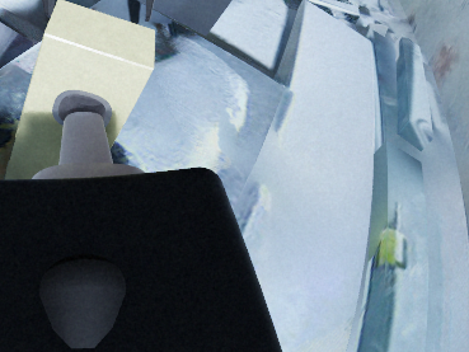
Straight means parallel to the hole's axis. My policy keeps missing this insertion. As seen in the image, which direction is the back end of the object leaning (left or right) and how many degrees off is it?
Right, 14 degrees

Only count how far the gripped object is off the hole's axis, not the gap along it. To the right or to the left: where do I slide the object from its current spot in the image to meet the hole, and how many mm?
To the left, 1.3 mm

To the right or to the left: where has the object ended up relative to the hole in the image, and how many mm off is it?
To the right, 1.3 mm

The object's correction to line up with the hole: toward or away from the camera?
Away

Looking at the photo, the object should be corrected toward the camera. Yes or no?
No

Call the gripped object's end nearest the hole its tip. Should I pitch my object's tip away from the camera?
Yes.
